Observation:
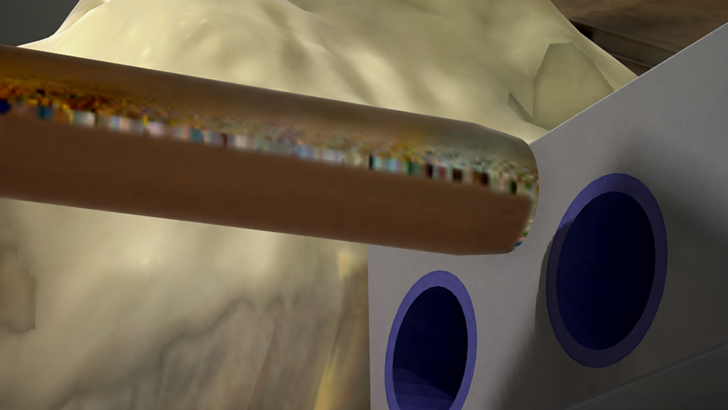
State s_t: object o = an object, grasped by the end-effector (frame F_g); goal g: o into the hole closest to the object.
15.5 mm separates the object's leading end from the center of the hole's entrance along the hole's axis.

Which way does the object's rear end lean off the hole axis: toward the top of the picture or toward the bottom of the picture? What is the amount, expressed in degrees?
down, 3.2°
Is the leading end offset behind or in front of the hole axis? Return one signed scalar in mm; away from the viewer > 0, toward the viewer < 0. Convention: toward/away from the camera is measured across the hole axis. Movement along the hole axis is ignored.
14.2
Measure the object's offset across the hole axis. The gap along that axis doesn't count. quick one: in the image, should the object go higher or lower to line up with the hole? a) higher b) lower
b
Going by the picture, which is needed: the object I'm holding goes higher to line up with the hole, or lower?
lower
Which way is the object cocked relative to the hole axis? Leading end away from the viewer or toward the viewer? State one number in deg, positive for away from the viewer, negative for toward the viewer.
-1.0
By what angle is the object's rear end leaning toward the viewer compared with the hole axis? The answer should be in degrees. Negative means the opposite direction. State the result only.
-1.0
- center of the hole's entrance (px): [603, 271]
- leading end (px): [513, 197]
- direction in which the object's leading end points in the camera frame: [0.88, 0.12, 0.46]
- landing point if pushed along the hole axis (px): [574, 210]
